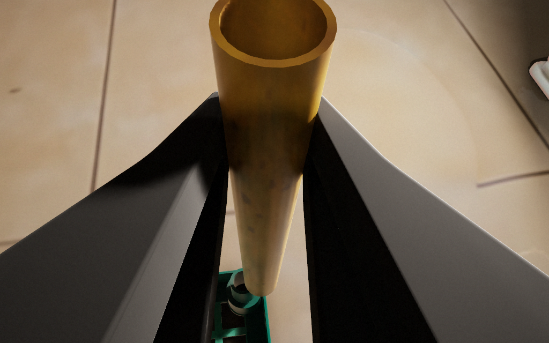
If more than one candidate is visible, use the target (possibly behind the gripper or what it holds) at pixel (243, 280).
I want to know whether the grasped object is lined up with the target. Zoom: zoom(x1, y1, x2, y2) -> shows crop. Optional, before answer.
zoom(220, 220, 320, 320)
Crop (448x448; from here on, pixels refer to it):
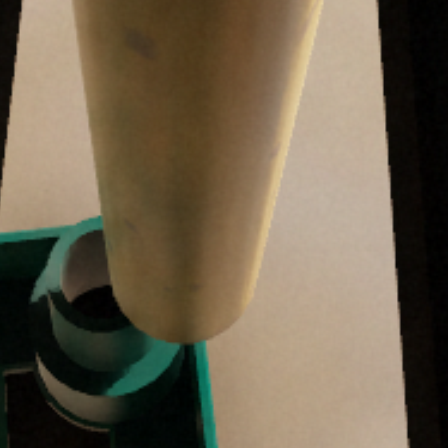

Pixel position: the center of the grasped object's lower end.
[183, 267]

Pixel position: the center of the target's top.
[104, 273]

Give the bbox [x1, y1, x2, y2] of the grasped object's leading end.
[109, 193, 257, 343]

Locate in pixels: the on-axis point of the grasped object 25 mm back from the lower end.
[186, 220]

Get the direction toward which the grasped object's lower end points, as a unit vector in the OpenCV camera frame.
[-0.04, 0.49, 0.87]

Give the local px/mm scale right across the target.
7.5

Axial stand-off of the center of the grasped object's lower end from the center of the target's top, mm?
Unclear when looking along the axis: about 0 to 11 mm. A side view would settle it.

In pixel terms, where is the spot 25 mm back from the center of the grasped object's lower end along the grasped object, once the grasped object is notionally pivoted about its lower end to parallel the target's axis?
[187, 209]

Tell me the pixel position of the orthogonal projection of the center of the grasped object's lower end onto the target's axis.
[103, 263]

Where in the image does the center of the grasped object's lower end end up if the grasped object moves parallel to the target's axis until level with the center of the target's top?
[183, 276]

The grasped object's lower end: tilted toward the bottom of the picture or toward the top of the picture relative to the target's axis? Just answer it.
up

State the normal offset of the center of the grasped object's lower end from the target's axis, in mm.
10.7
